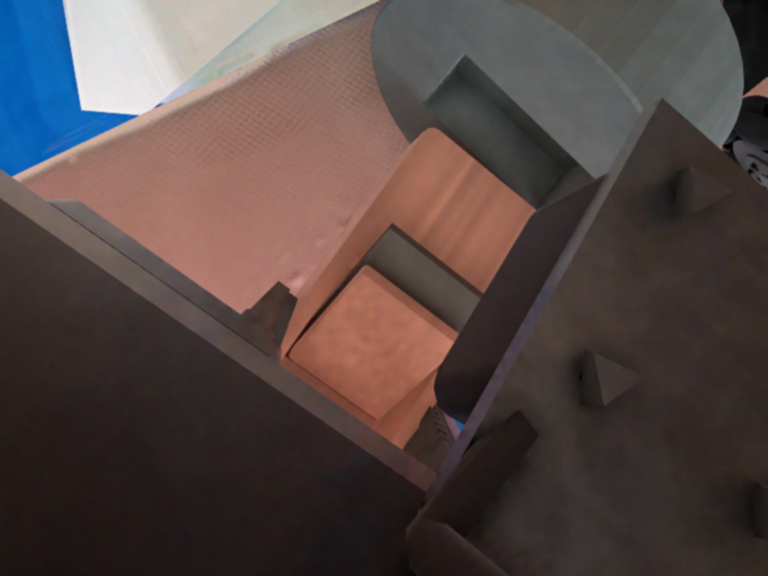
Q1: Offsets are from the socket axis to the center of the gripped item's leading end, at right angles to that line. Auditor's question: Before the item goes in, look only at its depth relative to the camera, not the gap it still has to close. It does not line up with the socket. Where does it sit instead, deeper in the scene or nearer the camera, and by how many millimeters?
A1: Deeper in the scene, 23.2 mm
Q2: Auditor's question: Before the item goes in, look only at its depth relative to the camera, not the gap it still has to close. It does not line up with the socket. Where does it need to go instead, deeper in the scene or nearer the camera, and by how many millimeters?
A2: Nearer the camera, 23.2 mm
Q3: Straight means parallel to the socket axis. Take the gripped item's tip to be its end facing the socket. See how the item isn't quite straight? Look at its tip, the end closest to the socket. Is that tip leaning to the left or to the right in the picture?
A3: Left
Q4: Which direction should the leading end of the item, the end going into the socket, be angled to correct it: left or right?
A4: right
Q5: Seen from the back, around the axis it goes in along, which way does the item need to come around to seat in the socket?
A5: Counterclockwise
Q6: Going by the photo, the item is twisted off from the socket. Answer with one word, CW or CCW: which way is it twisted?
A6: CW
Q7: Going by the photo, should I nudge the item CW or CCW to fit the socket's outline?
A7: Nudge it 2° CCW.
